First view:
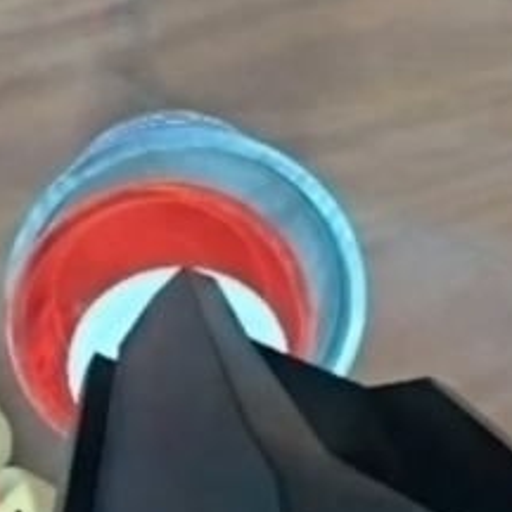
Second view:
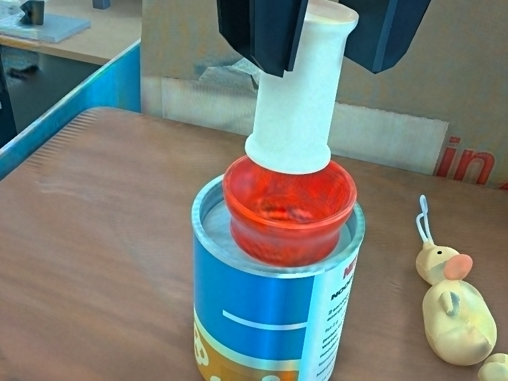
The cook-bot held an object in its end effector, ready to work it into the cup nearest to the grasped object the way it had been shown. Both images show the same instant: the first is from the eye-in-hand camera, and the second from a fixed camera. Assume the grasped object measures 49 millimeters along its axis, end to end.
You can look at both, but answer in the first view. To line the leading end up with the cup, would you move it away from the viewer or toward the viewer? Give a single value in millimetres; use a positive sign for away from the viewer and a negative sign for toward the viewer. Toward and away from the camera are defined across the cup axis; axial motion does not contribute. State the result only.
0.6

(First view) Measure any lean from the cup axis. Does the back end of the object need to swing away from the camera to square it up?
No

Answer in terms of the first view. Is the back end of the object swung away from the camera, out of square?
Yes

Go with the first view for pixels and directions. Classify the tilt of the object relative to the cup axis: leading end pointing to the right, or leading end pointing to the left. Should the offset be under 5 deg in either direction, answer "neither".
neither

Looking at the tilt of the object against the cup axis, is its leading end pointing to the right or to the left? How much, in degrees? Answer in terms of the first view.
0 deg
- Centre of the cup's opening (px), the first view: (162, 339)
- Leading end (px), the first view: (178, 366)
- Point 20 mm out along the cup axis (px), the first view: (166, 398)
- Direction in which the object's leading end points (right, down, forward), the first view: [-0.08, -0.27, 0.96]
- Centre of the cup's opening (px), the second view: (289, 182)
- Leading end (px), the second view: (287, 153)
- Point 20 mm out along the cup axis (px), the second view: (295, 133)
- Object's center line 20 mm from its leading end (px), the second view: (295, 99)
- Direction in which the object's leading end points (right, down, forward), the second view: [-0.11, 0.85, 0.52]
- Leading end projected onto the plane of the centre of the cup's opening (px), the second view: (284, 181)
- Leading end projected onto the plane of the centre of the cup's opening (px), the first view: (174, 334)

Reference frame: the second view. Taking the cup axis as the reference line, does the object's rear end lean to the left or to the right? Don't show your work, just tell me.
Right

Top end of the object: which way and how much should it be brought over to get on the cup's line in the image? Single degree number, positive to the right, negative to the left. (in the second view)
-3°
